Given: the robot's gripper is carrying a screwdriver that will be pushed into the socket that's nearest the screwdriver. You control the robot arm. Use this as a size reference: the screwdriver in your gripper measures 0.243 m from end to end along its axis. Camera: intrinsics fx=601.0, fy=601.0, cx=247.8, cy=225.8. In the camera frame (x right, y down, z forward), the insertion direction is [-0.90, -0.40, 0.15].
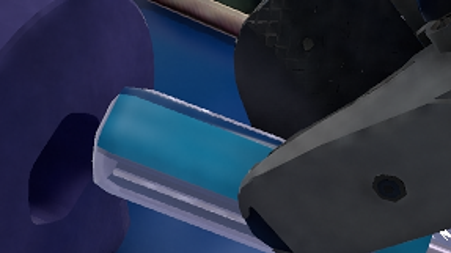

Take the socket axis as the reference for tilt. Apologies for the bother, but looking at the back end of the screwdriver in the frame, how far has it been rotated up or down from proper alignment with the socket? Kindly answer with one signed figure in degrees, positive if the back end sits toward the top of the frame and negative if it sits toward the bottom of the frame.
+3.4°
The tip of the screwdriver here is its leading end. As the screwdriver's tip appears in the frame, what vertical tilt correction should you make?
Tip tilted up
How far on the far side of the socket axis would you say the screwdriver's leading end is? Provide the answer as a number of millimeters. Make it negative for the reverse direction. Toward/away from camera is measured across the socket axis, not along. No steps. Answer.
1.9
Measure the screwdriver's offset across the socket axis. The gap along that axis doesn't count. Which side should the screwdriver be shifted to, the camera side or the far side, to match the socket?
The camera side, 1.9 mm.
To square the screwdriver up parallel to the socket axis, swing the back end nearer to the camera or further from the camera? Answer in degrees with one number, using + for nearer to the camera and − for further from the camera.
8.1
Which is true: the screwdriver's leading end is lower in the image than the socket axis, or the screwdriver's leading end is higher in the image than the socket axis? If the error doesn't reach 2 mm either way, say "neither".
Higher
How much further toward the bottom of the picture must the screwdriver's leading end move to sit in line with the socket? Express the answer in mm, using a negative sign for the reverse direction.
10.0
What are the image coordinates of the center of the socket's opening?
(66, 169)
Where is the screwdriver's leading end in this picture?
(107, 132)
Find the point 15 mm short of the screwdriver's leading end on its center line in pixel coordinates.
(177, 158)
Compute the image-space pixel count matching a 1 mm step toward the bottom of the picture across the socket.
5.0
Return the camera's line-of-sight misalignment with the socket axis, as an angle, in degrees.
63.9°
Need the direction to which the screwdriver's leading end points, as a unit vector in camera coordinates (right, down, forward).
[-0.94, -0.35, 0.01]
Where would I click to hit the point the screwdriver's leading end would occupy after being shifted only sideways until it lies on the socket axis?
(82, 176)
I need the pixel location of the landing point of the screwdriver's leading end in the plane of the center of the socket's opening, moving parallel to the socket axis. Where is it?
(91, 125)
